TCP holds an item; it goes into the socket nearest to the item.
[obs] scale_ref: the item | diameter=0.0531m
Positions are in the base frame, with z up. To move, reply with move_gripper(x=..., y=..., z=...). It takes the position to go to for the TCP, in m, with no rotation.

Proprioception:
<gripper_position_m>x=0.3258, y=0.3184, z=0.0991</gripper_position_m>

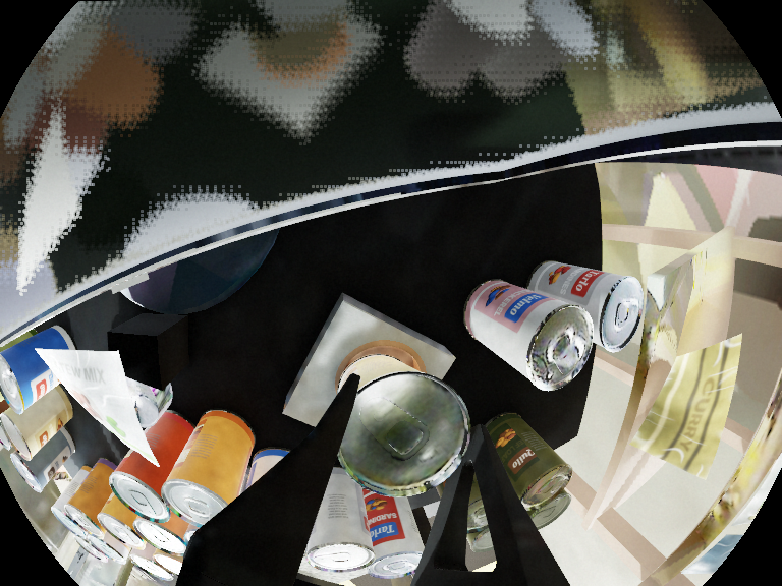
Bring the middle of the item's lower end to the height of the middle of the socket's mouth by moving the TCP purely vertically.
move_gripper(x=0.3258, y=0.3184, z=0.0889)
